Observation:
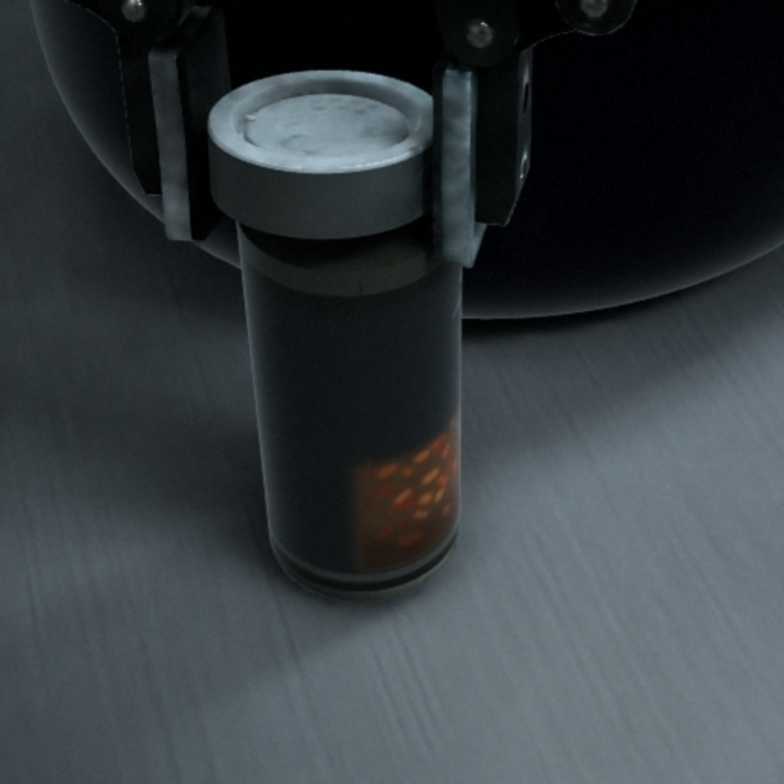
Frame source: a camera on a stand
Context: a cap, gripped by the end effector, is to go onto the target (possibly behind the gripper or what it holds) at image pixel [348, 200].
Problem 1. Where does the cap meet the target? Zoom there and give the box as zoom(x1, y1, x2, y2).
zoom(150, 20, 570, 440)
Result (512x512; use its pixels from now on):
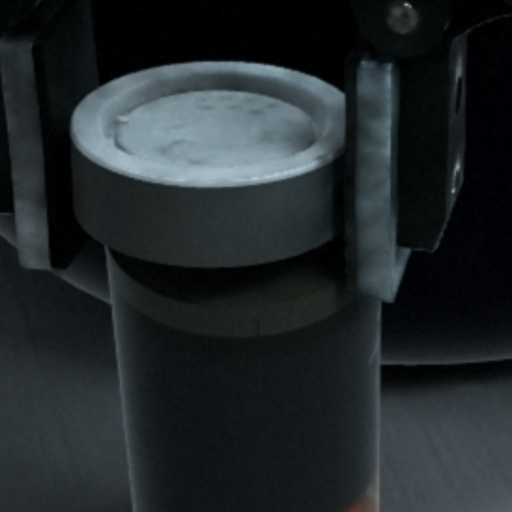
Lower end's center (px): [215, 200]
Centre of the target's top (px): [242, 219]
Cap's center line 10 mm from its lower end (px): [214, 136]
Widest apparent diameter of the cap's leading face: 282 px
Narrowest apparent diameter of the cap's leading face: 126 px
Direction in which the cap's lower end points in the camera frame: [0.00, 0.84, 0.55]
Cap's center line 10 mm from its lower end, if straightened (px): [211, 143]
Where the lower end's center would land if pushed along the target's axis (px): [218, 230]

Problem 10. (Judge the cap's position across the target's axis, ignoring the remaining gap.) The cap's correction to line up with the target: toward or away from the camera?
Away

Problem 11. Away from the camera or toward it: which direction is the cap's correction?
Away from the camera.

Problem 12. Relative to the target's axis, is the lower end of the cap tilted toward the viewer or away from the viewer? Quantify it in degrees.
Toward, 10 deg

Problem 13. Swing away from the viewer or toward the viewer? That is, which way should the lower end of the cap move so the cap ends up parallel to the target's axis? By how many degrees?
Away, 10 deg

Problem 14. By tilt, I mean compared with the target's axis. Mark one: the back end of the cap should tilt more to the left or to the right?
left

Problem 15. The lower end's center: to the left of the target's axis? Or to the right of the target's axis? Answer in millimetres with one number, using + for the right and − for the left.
-3.6

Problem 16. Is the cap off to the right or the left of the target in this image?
The left
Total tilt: 10 deg
